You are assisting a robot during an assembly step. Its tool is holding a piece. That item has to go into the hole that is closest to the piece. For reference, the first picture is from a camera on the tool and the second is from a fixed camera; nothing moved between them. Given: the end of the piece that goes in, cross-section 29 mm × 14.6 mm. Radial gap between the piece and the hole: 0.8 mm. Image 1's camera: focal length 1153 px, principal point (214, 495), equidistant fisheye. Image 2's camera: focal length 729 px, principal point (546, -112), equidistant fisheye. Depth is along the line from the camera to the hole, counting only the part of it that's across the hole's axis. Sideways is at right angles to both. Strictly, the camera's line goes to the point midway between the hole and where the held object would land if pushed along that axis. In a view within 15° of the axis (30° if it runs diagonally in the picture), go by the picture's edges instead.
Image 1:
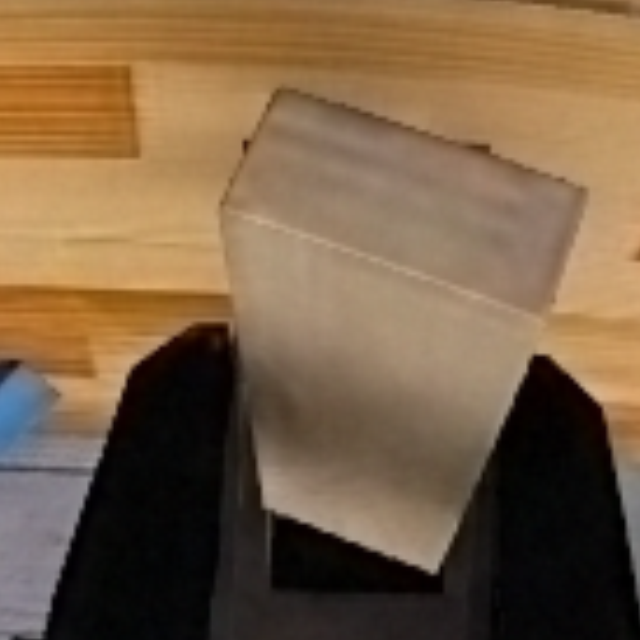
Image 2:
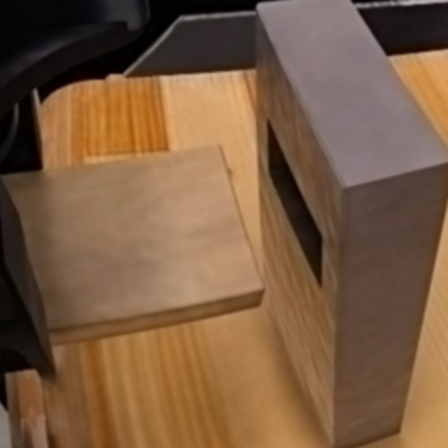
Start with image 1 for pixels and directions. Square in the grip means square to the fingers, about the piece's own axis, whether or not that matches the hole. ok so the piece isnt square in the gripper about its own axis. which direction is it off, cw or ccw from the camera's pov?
cw

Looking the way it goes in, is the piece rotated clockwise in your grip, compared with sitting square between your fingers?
Yes

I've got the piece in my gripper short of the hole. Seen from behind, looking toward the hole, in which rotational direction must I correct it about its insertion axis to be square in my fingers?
Counter-clockwise

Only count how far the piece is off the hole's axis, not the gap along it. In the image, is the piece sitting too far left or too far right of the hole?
Right

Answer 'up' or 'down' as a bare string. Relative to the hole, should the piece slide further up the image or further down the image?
down

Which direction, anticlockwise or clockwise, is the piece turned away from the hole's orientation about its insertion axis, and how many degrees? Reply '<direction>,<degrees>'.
clockwise,21
